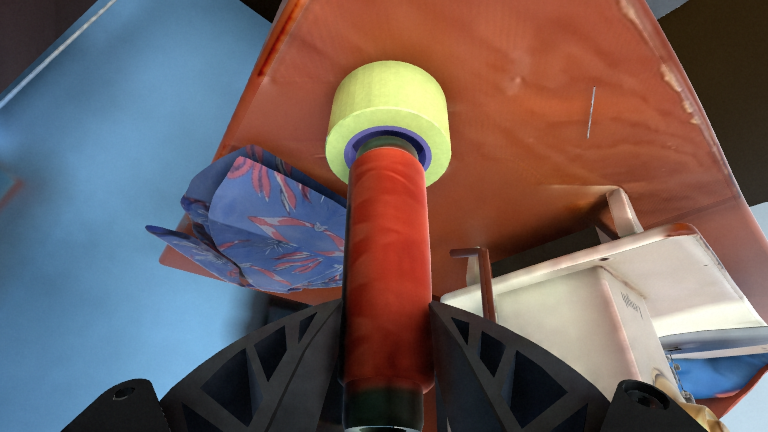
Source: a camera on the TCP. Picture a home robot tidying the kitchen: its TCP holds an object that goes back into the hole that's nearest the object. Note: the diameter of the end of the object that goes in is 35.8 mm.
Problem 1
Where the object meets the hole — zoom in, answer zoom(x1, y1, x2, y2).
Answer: zoom(140, 0, 570, 430)
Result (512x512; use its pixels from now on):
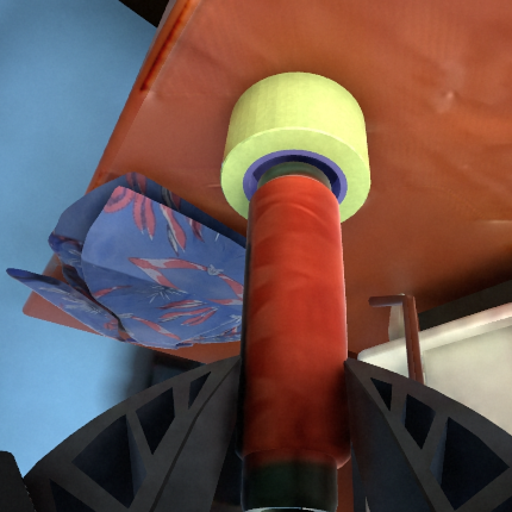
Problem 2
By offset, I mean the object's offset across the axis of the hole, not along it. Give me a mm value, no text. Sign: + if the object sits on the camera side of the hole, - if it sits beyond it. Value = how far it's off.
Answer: 2.2
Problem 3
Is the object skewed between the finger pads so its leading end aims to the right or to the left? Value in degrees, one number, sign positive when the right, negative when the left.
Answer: 1
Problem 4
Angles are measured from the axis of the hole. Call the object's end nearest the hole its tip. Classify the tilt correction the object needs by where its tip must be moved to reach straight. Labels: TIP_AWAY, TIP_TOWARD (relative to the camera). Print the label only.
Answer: TIP_TOWARD
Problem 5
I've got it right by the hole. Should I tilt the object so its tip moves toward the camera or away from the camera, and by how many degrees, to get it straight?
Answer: Tip toward the camera, 7°
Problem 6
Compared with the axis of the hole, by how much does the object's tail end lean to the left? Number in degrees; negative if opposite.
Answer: -1
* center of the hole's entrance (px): x=294, y=189
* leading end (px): x=294, y=192
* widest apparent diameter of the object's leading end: 74 px
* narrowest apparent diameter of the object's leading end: 58 px
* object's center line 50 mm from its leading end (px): x=291, y=287
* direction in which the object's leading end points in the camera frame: [0.02, -0.76, 0.65]
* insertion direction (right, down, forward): [0.04, -0.84, 0.55]
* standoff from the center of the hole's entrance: 0.40 cm
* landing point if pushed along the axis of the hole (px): x=294, y=185
